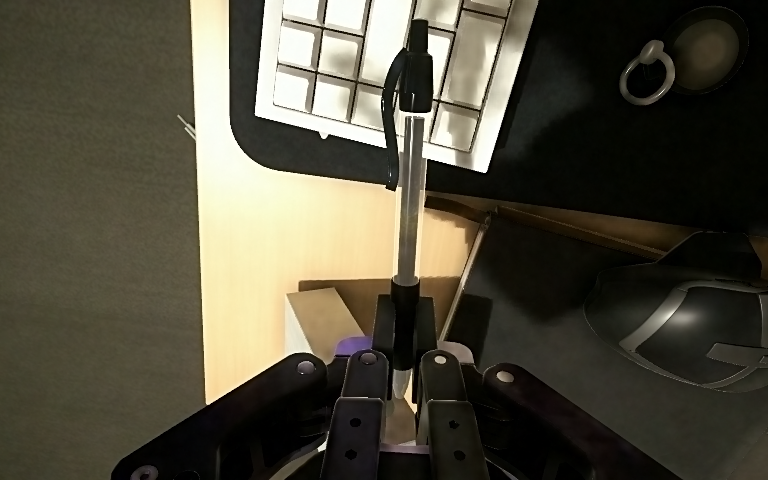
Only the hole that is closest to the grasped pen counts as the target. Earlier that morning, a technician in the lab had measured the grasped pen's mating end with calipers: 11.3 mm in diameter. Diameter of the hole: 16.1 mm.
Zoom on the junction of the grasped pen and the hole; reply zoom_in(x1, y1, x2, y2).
zoom_in(330, 330, 470, 470)
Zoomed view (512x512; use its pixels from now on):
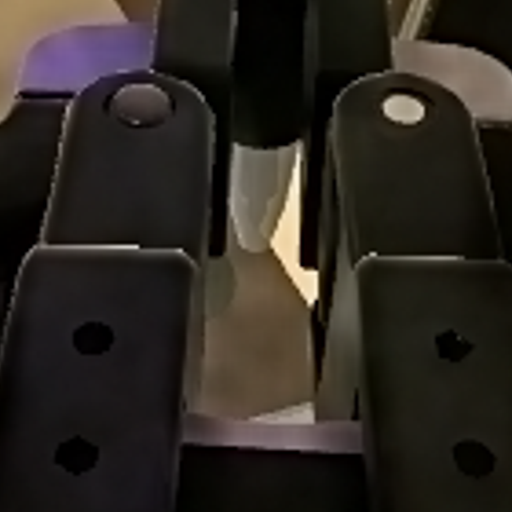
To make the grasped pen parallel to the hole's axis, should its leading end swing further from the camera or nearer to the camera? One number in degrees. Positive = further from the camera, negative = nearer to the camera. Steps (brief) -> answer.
Leading end at (255, 241)
20 mm back along its center line: (262, 97)
If it were straight, that would be at (274, 99)
The difference has a component of 1.0 px further from the camera
At about 5.7 px/mm, that's 1.0 / 5.7 = 0.2 mm
Its back end leans asin(0.2 / 20) = 1° that way, so its leading end points nearer to the camera
=> +1
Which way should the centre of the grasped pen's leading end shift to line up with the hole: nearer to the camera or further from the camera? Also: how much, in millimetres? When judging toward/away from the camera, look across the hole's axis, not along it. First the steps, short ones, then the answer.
Leading end at (255, 241), hole at (168, 276)
Gap along the axis ≈ 8.7 mm
Pushed straight in, it lands at (247, 299)
Its miss has a component of 10.9 px nearer to the camera
Scale that way ≈ 6.23 px/mm
Offset = 10.9 / 6.23 = 1.7 mm
=> Further, 1.7 mm
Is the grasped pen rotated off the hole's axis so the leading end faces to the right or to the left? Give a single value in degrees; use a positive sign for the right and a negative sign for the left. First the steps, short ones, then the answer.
Leading end at (255, 241)
20 mm back along its center line: (262, 97)
If it were straight, that would be at (274, 99)
The difference has a component of 12.1 px to the left
At about 9.14 px/mm, that's 12.1 / 9.14 = 1.3 mm
Its back end leans asin(1.3 / 20) = 4° that way, so its leading end points to the right
=> +4
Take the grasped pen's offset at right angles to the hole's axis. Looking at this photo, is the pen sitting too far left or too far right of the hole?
It's sitting too far right.
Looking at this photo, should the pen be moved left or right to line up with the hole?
It should be moved left.
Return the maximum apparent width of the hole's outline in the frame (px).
138 px
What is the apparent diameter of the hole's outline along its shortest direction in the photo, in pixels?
100 px
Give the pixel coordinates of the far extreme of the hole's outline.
(175, 229)
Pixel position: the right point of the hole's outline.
(236, 286)
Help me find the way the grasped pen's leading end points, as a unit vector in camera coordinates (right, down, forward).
[-0.03, 0.92, 0.39]
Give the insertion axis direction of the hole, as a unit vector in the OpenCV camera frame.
[-0.09, 0.91, 0.40]
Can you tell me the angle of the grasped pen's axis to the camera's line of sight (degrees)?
49°
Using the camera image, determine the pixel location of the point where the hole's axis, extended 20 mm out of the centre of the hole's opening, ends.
(183, 140)
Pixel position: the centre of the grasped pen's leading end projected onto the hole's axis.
(174, 219)
